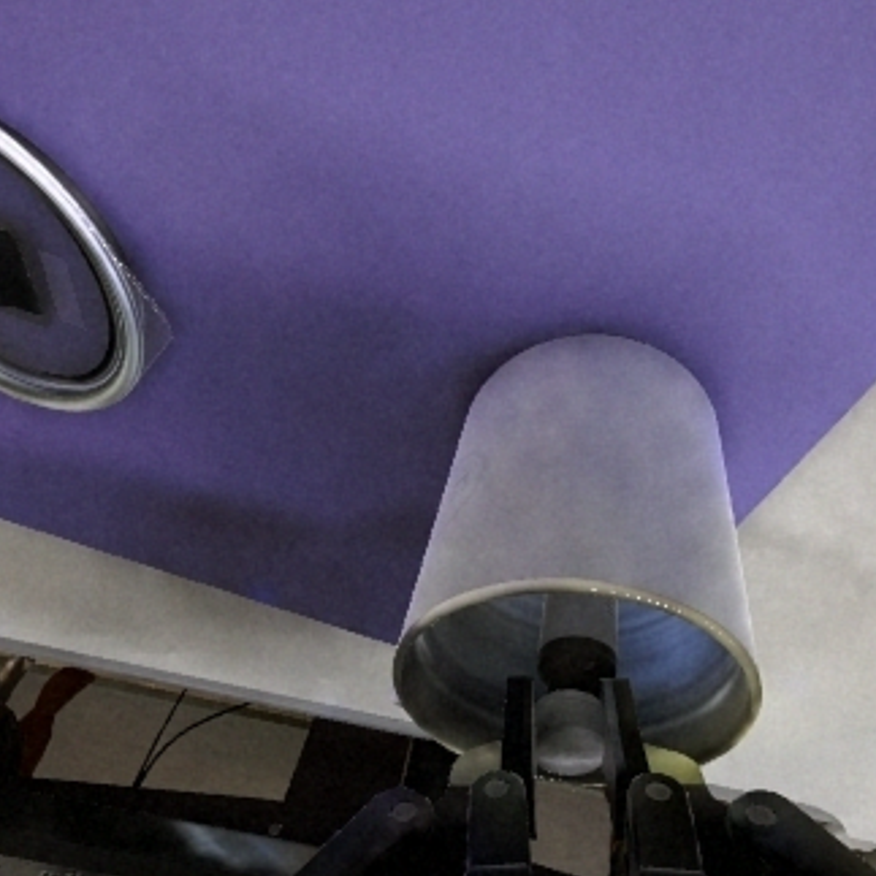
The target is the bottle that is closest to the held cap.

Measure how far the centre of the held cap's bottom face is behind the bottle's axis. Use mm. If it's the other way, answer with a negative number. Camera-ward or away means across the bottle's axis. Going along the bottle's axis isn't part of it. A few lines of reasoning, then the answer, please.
Leading end at [568, 715], bottle at [574, 699]
Gap along the axis ≈ 4.8 mm
Pushed straight on, it lands at [569, 700]
Its miss has a component of 1.3 px away from the viewer
Scale that way ≈ 1.84 px/mm
Offset = 1.3 / 1.84 = 0.7 mm
Answer: 0.7

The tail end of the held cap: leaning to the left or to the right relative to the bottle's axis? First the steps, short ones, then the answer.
Leading end at [568, 715]
10 mm back along its center line: [569, 742]
If it were straight, that would be at [566, 746]
The difference has a component of 3.4 px to the right
At about 3.68 px/mm, that's 3.4 / 3.68 = 0.9 mm
Its tail end leans asin(0.9 / 10) = 5° that way, so its leading end points to the left
Answer: Right

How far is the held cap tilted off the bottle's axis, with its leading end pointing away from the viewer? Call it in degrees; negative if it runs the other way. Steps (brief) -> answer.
If it were straight, the held cap would be seen about 59° from end-on
It's seen about 48° from end-on
Its tail end leans 59 - 48 = 11° toward the viewer, so its leading end points away from the viewer
Answer: 11

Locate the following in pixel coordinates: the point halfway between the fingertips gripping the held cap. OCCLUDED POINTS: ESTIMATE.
[568, 705]

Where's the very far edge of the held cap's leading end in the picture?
[567, 739]

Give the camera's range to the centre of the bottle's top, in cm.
17.4 cm

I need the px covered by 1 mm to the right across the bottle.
3.5

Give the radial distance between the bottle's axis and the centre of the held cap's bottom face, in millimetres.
1.6 mm

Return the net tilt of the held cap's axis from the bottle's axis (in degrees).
12°
